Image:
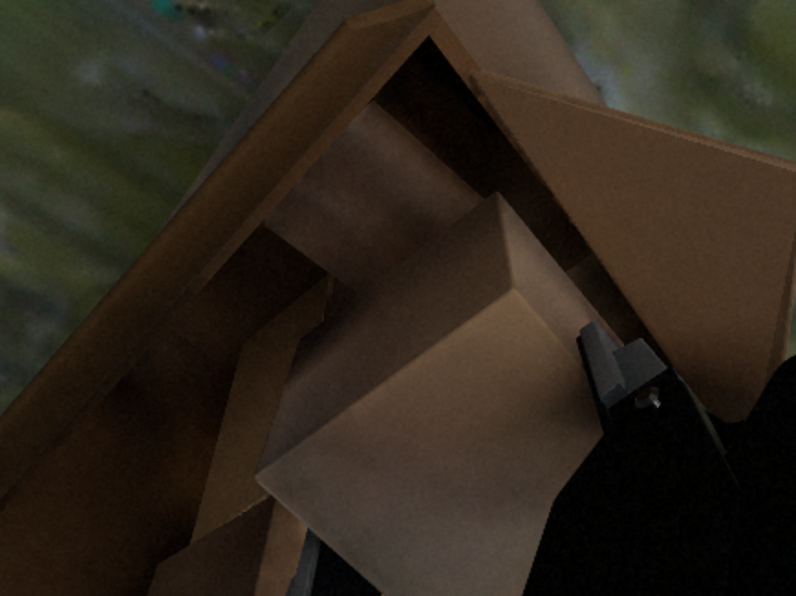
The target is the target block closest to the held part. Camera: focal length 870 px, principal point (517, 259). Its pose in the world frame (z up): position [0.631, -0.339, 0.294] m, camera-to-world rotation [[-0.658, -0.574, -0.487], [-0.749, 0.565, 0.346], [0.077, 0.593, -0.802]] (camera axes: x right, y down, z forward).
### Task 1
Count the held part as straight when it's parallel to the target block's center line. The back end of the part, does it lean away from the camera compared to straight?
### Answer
No
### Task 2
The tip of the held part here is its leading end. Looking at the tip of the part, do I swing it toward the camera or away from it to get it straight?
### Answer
Toward
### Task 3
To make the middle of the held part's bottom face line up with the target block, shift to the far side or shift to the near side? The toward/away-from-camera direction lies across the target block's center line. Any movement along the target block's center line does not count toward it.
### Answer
Far side
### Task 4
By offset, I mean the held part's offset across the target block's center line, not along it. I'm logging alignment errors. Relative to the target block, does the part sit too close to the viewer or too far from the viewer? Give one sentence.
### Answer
It sits too close to the viewer.
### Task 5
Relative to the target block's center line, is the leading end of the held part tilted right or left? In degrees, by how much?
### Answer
Right, 1°
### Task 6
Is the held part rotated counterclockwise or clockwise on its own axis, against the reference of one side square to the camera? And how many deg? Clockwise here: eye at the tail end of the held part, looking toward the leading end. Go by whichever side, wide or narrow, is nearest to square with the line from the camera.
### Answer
Counterclockwise, 36°
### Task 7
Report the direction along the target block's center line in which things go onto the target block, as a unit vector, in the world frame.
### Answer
[0.00, 0.00, -1.00]
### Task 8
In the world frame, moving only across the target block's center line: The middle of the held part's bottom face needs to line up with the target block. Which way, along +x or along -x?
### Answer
+x
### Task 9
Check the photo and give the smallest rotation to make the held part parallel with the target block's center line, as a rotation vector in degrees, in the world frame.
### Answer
[-9, -11, 0]
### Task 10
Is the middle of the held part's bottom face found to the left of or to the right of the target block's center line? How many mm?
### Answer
Right, 28.1 mm
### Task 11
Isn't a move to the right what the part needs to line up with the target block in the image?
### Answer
No
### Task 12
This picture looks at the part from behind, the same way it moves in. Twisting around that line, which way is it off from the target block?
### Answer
Clockwise.
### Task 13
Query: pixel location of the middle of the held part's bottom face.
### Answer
(471, 350)
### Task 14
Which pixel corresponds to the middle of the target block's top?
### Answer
(373, 212)
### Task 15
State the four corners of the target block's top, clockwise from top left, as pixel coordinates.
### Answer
(245, 213), (372, 97), (498, 210), (373, 308)
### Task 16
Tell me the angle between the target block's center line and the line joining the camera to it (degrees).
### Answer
33°
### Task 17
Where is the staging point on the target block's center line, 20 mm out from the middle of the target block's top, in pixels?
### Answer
(369, 248)
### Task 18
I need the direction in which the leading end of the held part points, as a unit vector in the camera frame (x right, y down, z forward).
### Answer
[-0.08, -0.38, 0.92]
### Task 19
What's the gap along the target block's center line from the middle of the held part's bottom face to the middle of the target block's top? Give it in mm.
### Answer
74.6 mm
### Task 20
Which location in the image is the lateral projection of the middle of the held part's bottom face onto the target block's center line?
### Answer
(356, 376)
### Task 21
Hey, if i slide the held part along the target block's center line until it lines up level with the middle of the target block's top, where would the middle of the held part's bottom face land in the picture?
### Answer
(463, 189)
